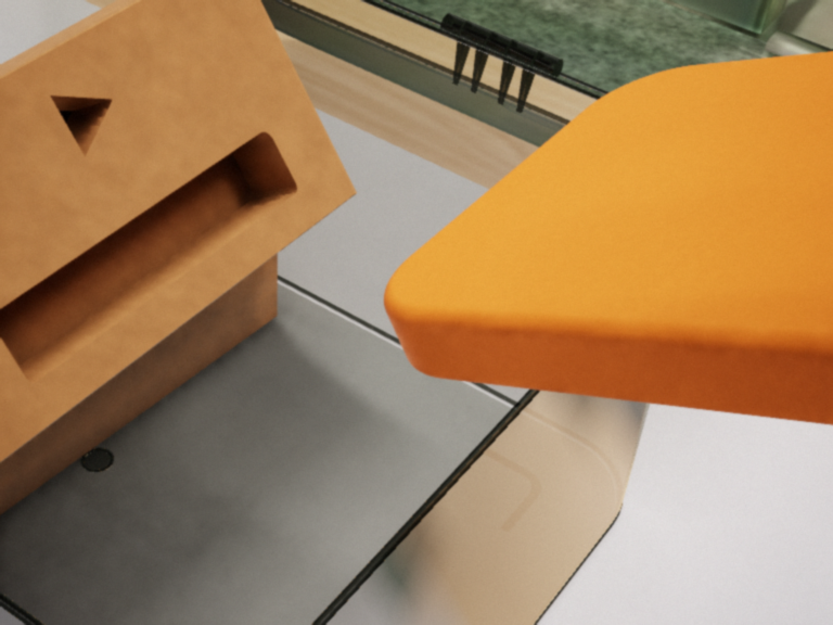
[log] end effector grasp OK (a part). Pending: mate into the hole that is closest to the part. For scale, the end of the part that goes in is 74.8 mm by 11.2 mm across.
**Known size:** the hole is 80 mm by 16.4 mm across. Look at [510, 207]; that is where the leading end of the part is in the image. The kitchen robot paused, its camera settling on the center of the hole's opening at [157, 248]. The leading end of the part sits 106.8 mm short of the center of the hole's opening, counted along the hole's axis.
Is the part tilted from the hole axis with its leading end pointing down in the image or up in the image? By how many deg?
4° up
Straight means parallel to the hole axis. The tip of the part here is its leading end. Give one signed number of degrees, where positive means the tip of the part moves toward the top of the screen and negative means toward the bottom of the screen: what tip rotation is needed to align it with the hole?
-4
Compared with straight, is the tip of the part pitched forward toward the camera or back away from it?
The tip is pitched forward toward the camera.
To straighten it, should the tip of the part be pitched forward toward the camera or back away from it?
The tip should be pitched back away from the camera.
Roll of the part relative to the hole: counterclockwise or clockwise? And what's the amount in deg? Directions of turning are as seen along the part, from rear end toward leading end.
1° counterclockwise
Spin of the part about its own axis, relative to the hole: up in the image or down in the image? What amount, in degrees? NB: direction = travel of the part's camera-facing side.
1° down
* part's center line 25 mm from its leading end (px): [638, 206]
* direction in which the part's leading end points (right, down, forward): [-0.69, -0.05, 0.73]
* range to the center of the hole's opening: 30.0 cm
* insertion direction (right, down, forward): [-0.66, 0.02, 0.75]
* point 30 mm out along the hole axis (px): [234, 239]
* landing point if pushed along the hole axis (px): [158, 248]
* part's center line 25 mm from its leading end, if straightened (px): [634, 193]
